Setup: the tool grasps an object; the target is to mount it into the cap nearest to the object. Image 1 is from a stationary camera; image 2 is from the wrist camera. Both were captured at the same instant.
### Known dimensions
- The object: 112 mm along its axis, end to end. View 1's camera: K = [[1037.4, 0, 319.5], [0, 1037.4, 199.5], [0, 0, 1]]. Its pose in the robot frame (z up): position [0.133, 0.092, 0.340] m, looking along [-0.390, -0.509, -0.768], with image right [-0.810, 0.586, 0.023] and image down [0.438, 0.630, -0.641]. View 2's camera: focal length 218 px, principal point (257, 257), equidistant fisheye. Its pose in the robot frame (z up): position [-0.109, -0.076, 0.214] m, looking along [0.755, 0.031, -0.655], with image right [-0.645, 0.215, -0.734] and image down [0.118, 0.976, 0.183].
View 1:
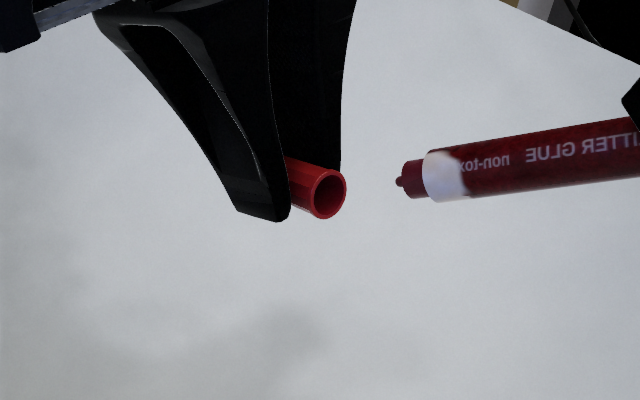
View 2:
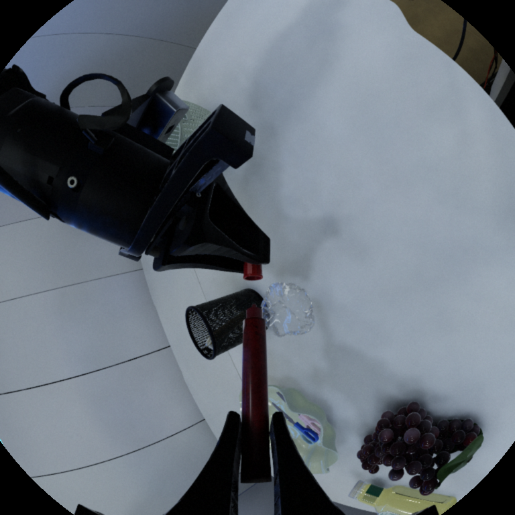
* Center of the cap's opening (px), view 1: (328, 195)
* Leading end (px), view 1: (396, 182)
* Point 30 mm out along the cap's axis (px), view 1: (407, 224)
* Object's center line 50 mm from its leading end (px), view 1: (565, 157)
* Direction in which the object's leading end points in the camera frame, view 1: [-0.77, 0.11, 0.62]
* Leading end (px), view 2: (254, 304)
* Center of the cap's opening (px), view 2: (253, 278)
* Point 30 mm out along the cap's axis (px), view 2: (254, 319)
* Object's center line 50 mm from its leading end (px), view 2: (254, 378)
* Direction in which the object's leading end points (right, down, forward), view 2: [-0.01, -0.74, 0.68]
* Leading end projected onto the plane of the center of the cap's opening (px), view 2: (253, 274)
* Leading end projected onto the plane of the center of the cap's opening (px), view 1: (343, 164)
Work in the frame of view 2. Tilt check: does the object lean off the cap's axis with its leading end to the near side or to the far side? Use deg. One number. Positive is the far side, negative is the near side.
+22
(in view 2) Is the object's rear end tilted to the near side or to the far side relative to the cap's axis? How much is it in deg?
Near side, 22°
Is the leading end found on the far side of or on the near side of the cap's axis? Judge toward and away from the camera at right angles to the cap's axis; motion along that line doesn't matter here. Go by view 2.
Near side
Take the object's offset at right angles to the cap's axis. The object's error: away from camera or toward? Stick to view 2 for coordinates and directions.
Toward the camera.
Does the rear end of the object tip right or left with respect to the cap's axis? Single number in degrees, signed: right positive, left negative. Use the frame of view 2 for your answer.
-1
